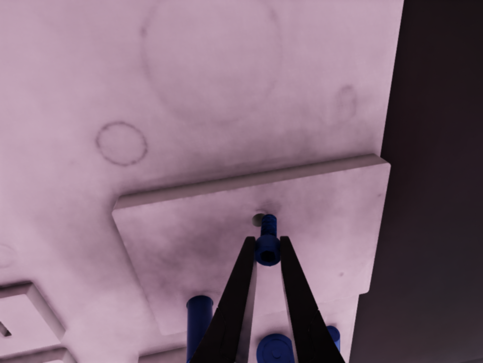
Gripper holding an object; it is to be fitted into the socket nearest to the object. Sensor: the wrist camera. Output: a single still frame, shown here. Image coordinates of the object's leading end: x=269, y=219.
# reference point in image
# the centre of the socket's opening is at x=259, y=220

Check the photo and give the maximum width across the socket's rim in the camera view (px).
16 px
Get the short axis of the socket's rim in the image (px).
13 px
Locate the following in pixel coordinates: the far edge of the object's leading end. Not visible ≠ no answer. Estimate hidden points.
x=271, y=225
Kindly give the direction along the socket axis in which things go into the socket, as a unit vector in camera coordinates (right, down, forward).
[-0.15, -0.47, 0.87]
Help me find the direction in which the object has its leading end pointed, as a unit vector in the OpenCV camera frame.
[0.11, -0.48, 0.87]
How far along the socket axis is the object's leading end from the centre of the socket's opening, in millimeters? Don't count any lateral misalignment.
4 mm
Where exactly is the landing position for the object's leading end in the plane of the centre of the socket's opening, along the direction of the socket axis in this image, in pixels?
x=267, y=215
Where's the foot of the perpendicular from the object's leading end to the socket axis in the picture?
x=261, y=224
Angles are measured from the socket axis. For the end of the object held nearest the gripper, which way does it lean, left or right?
left
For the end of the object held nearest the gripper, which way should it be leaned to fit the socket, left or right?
right
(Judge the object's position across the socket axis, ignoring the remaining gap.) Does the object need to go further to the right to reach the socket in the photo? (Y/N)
N
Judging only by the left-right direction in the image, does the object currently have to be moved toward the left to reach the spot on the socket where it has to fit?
Yes
